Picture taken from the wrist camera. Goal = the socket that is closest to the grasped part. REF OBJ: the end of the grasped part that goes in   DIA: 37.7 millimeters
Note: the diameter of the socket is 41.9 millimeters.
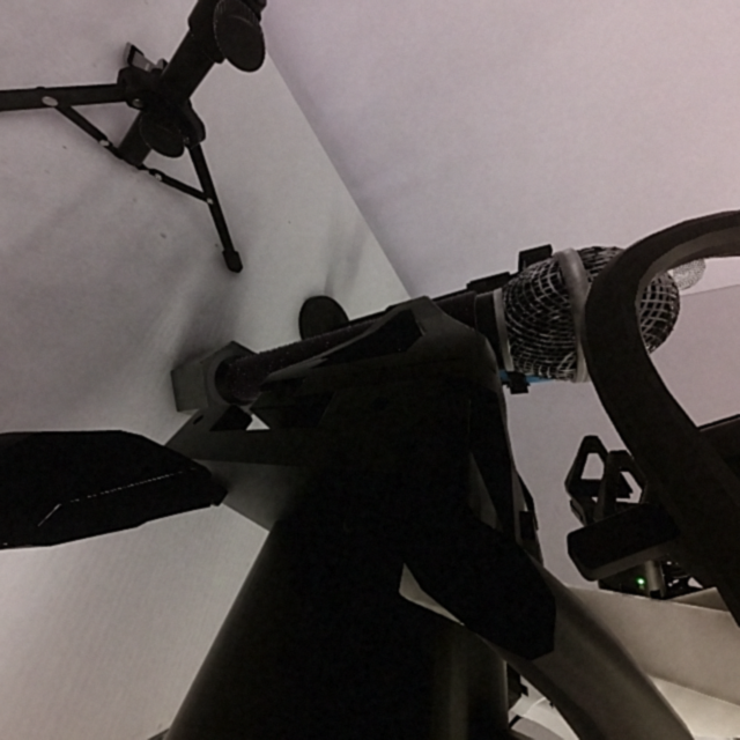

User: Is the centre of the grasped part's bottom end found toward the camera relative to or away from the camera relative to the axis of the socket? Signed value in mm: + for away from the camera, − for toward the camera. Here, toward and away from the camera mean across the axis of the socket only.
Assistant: 3.3
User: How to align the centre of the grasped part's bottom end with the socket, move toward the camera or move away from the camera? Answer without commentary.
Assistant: Toward
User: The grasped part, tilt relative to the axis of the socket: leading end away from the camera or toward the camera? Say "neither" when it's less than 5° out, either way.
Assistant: neither
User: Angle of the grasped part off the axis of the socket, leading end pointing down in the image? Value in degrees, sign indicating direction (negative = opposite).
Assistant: -1
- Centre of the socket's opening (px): [240, 380]
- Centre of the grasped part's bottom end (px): [246, 379]
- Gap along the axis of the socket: 2.6 mm
